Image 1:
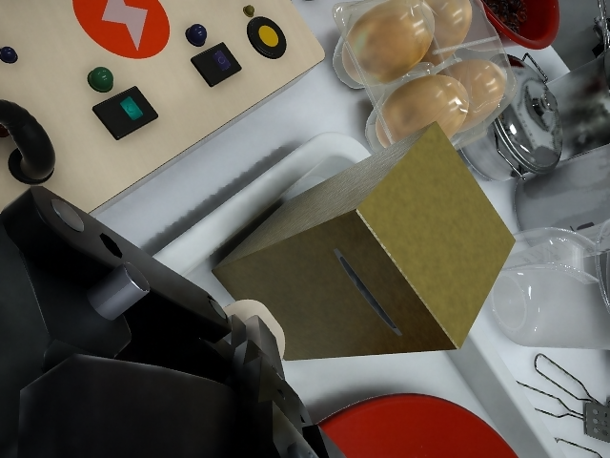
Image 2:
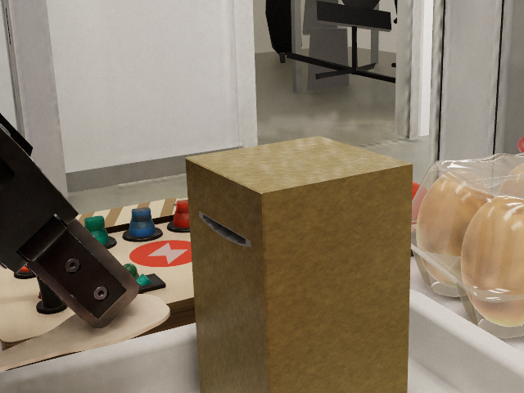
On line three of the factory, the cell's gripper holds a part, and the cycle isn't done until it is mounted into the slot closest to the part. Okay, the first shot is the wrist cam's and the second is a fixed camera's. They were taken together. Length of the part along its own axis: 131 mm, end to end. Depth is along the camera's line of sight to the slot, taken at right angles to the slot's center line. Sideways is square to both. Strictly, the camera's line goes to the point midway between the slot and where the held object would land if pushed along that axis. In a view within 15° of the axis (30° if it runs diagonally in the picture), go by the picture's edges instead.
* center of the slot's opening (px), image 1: [366, 293]
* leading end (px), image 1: [272, 316]
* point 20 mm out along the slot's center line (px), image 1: [335, 334]
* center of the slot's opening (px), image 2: [223, 231]
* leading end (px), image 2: [164, 304]
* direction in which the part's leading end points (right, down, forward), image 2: [0.88, -0.25, 0.41]
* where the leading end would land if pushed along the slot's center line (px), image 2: [213, 291]
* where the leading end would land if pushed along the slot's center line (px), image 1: [302, 282]

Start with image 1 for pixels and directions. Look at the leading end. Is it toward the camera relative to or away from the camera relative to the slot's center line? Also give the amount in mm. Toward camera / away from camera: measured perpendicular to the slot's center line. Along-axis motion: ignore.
away, 20.6 mm

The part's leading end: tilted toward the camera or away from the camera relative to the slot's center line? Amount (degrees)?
toward, 4°

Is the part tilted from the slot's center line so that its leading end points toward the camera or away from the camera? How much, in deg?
toward, 4°
